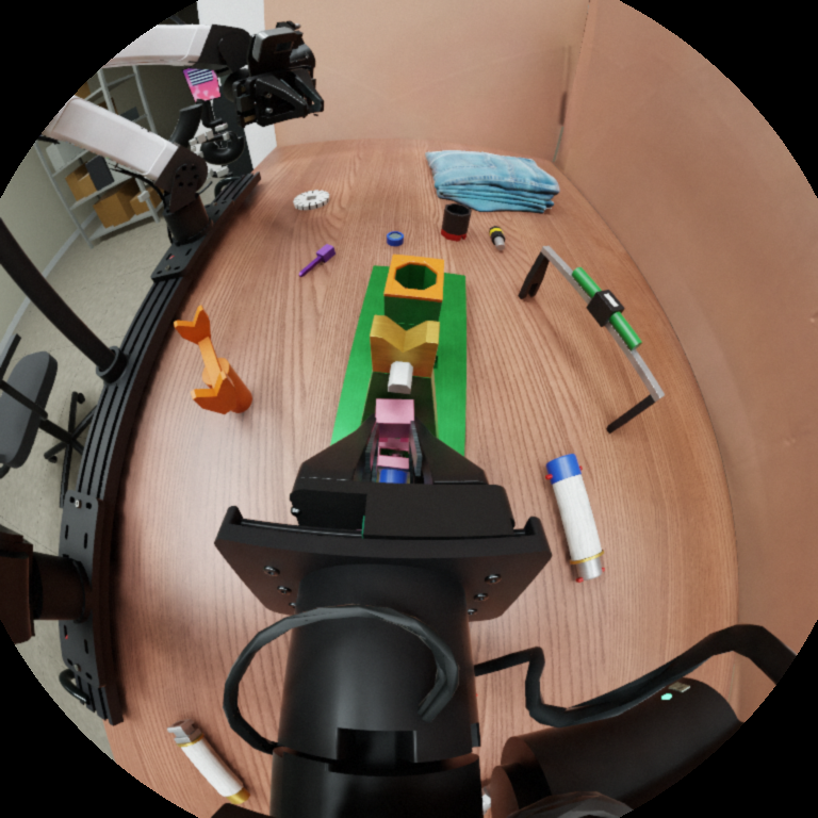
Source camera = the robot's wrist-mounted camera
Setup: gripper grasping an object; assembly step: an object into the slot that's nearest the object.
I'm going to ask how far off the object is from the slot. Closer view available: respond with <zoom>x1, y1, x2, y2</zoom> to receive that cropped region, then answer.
<zoom>350, 380, 460, 490</zoom>
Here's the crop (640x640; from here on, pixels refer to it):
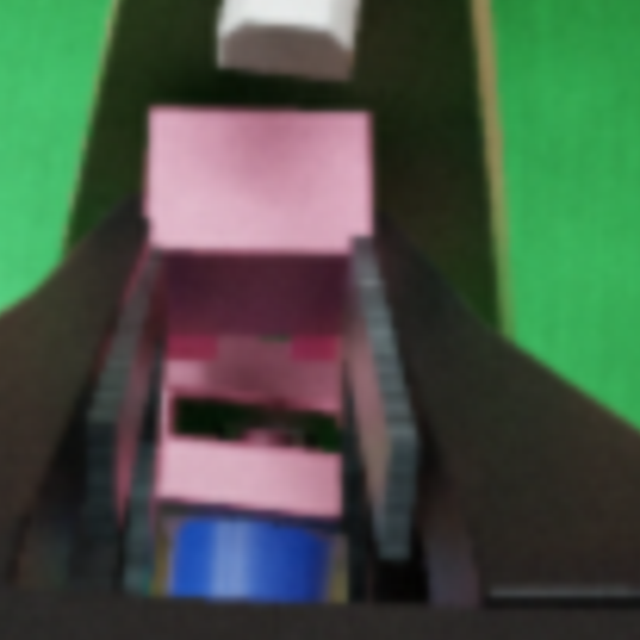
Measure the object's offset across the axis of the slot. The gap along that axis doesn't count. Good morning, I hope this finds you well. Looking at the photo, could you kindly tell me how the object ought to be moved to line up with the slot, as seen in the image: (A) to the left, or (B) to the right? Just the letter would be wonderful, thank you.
B
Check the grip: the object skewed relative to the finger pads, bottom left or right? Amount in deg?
0°
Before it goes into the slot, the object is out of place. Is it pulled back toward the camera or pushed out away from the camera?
Pushed out
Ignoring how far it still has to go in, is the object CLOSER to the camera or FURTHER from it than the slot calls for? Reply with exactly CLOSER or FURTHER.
FURTHER
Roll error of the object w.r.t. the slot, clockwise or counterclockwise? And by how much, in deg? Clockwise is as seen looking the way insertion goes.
counterclockwise, 6°
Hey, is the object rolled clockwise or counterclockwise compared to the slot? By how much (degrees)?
counterclockwise, 6°
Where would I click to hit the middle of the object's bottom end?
(253, 350)
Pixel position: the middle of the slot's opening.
(264, 422)
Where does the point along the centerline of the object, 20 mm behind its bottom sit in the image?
(255, 283)
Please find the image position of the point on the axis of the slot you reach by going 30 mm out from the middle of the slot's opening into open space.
(268, 330)
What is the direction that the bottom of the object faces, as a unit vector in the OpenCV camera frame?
[-0.06, 0.43, 0.90]
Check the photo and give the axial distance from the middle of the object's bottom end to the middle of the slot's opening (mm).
5.2 mm
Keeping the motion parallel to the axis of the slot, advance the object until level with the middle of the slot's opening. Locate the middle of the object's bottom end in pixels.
(252, 365)
